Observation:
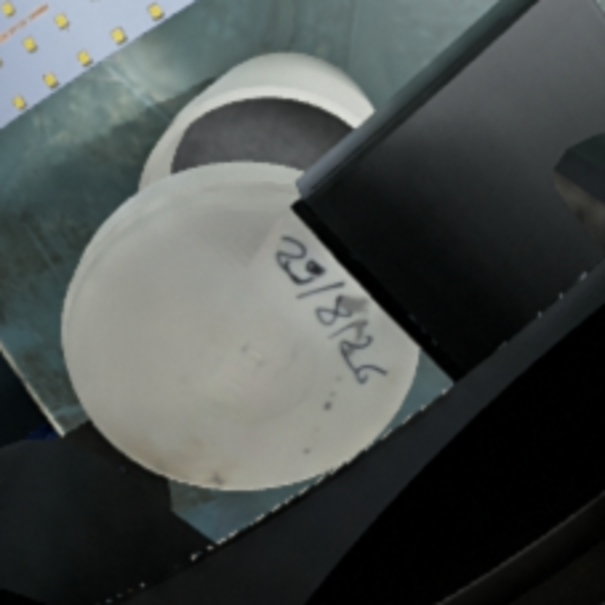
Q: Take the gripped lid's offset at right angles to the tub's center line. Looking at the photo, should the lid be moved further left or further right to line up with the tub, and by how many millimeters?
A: Further right, 1 mm
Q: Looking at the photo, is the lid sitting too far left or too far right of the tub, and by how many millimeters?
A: Too far left, 1 mm
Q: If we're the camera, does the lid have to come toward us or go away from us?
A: toward us
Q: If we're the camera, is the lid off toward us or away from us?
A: away from us
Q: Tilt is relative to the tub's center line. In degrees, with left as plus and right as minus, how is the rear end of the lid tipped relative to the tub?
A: -9°
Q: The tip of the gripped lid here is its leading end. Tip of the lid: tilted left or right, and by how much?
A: Left by 9°
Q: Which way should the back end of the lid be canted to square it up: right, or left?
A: It should be canted left.
